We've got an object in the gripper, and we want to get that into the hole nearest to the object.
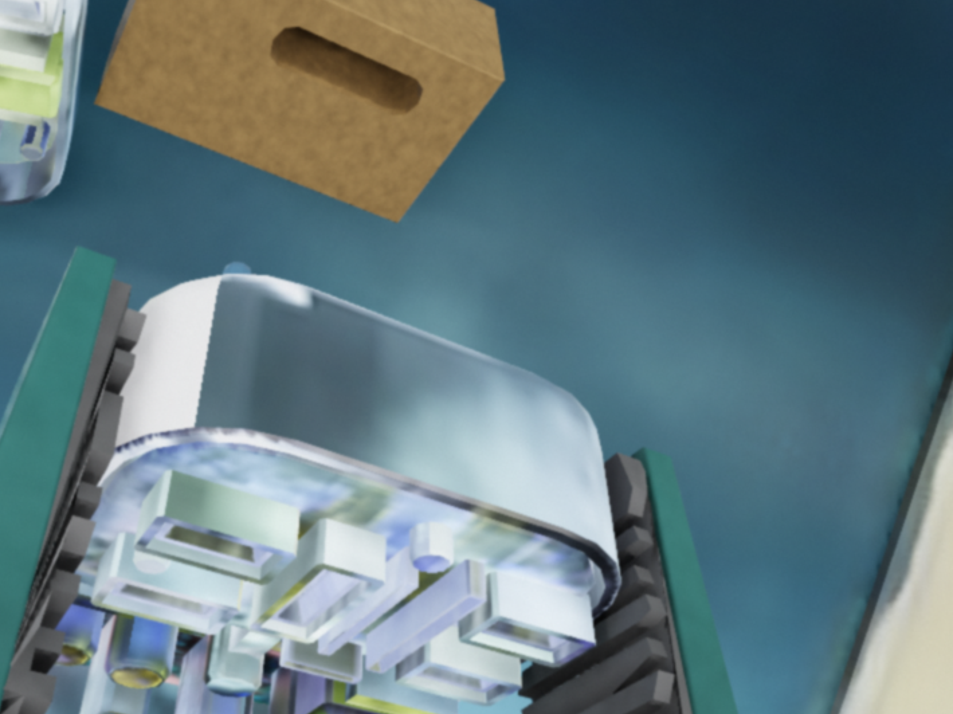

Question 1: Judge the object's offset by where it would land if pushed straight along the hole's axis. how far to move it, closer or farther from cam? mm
closer, 18 mm

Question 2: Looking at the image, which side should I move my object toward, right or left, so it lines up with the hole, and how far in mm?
Right, 7 mm
